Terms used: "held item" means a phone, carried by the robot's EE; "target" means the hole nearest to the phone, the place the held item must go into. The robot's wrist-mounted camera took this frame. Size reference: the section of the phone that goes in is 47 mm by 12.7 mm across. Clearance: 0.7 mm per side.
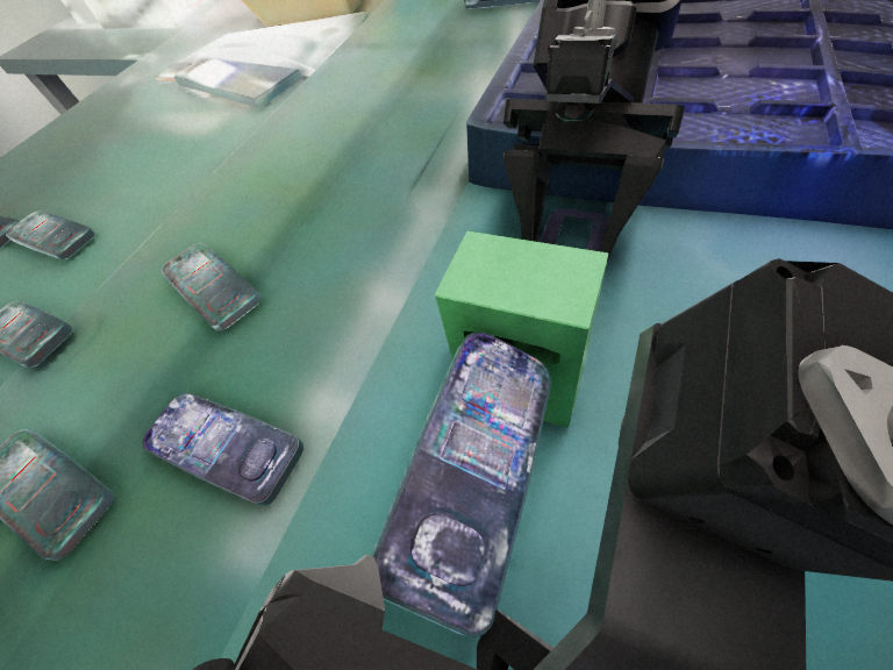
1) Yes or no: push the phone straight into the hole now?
No. Swing the phone's tail end 6° further from the camera, pivoting on its leading end. Roll it 26° anticlockwise, as seen from its tail end. Then push it straight in.

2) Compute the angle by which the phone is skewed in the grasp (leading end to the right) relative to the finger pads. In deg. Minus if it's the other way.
1

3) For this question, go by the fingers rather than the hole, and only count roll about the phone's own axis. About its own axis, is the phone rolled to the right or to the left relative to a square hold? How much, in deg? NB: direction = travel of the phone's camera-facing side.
0°

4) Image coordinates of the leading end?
(509, 349)

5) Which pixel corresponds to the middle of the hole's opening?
(510, 347)

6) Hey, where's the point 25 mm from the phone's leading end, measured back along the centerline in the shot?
(495, 391)

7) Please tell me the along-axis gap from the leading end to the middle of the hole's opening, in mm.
1.6

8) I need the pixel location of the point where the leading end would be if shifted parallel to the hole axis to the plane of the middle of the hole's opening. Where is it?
(510, 346)

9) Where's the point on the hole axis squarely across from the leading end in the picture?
(509, 350)
